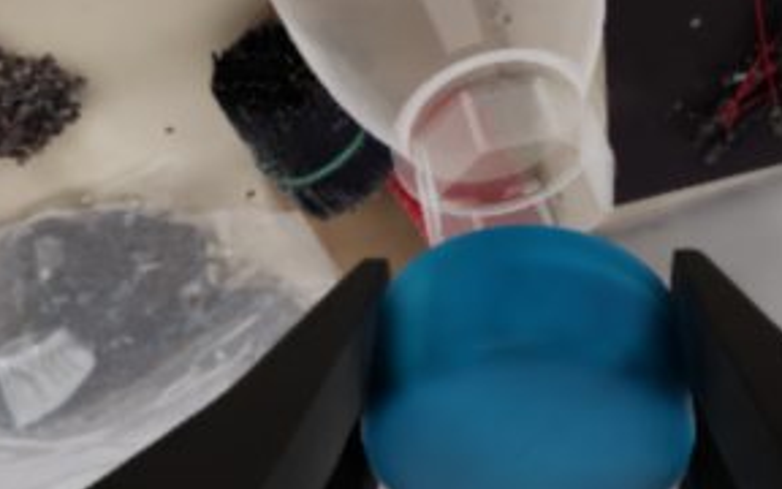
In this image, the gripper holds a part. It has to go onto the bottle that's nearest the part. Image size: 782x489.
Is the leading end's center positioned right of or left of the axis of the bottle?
left
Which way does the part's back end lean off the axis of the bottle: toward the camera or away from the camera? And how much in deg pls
toward, 8°
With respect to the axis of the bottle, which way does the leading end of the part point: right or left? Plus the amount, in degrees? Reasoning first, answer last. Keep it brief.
Leading end at (526, 332)
10 mm back along its center line: (527, 416)
If it were straight, that would be at (552, 418)
The difference has a component of 23.4 px left
At about 10.11 px/mm, that's 23.4 / 10.11 = 2.3 mm
Its back end leans asin(2.3 / 10) = 13° that way, so its leading end points right
Final answer: right, 13°
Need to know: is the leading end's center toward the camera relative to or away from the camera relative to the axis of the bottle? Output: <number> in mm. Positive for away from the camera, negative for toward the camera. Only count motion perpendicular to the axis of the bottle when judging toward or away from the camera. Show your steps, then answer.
Leading end at (526, 332), bottle at (522, 205)
Gap along the axis ≈ 23.4 mm
Pushed straight on, it lands at (478, 173)
Its miss has a component of 43.9 px toward the camera
Scale that way ≈ 5.14 px/mm
Offset = 43.9 / 5.14 = 8.5 mm
Final answer: -8.5
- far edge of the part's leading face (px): (553, 426)
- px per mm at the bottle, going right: 7.6
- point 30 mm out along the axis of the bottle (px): (593, 415)
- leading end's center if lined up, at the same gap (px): (575, 361)
